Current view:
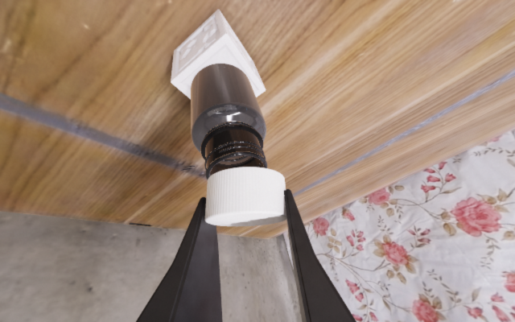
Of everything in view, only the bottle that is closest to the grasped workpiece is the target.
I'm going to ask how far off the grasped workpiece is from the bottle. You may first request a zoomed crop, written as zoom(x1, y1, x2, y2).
zoom(160, 100, 320, 260)
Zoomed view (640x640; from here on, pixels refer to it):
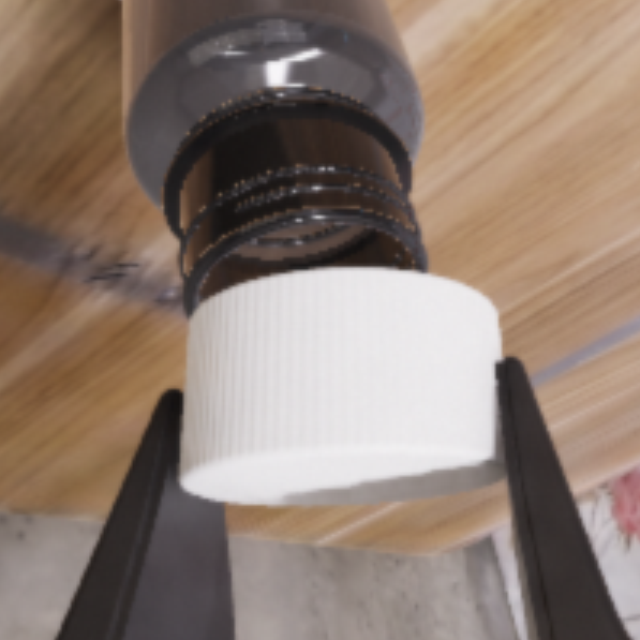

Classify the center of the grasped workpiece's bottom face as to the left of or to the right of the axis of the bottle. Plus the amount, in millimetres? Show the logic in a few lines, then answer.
Leading end at (345, 329), bottle at (310, 296)
Gap along the axis ≈ 8.5 mm
Pushed straight on, it lands at (333, 273)
Its miss has a component of 26.5 px to the right
Scale that way ≈ 7.62 px/mm
Offset = 26.5 / 7.62 = 3.5 mm
Answer: right, 3.5 mm

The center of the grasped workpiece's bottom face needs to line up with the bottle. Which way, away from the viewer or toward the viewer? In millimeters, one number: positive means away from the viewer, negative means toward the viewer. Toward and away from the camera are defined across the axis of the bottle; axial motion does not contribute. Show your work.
Leading end at (345, 329), bottle at (310, 296)
Gap along the axis ≈ 8.5 mm
Pushed straight on, it lands at (333, 273)
Its miss has a component of 17.9 px toward the viewer
Scale that way ≈ 4.28 px/mm
Offset = 17.9 / 4.28 = 4.2 mm
Answer: +4.2

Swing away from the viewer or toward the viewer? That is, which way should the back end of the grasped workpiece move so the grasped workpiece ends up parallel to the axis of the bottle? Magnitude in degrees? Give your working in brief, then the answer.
If it were straight, the grasped workpiece would be seen about 59° from end-on
It's seen about 70° from end-on
Its back end leans 70 - 59 = 11° away from the viewer, so its leading end points toward the viewer
Answer: toward, 11°

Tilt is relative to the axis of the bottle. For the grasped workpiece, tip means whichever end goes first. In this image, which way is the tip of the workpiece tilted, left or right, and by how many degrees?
Right, 10 degrees

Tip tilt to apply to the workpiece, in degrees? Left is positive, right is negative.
+10°

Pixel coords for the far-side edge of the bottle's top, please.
(324, 356)

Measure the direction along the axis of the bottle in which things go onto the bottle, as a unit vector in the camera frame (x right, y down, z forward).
[-0.22, -0.78, 0.59]

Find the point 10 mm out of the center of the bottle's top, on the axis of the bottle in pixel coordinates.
(323, 361)

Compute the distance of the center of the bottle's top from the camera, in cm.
10.1 cm

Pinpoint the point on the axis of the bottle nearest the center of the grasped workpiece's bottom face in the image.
(321, 351)

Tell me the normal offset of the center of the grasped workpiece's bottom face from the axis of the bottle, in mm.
5.4 mm
